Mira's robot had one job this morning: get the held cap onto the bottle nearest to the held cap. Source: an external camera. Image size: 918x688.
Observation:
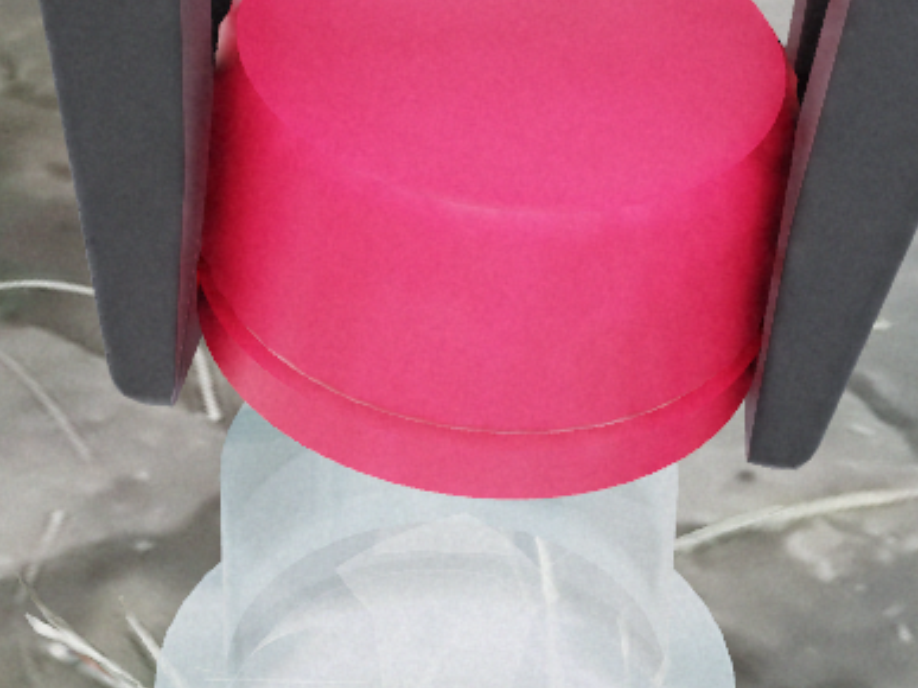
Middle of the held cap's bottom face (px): [479, 305]
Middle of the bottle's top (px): [449, 463]
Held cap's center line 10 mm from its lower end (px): [497, 160]
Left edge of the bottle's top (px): [219, 458]
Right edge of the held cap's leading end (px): [762, 329]
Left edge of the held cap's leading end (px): [194, 280]
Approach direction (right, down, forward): [-0.02, 0.88, 0.47]
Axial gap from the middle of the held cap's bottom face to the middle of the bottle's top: 5.1 mm
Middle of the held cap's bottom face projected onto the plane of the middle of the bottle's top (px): [477, 377]
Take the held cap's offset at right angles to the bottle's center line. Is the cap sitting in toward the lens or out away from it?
out
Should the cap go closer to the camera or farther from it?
Closer
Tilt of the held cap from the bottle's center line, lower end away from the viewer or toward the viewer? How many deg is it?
1° away
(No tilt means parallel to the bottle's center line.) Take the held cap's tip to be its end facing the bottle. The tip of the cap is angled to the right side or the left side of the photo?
It is angled to the left side.
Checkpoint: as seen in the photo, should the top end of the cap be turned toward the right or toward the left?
left
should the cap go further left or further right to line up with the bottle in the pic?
further left
